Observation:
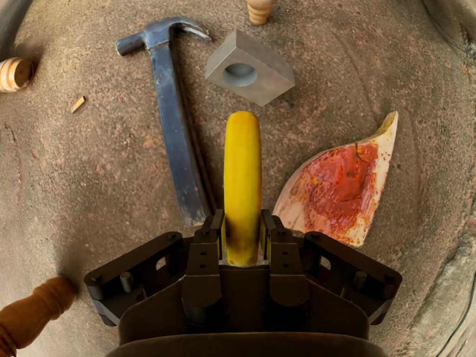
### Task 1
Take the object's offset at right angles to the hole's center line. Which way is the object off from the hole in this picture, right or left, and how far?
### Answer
Right, 2 mm

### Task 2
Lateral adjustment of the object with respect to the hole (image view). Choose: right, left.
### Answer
Left

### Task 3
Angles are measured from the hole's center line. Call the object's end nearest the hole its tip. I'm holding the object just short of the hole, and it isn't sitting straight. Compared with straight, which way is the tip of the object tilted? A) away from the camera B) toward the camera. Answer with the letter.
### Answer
B

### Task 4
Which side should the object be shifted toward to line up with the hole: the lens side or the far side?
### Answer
the lens side

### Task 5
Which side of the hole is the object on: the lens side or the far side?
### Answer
the far side
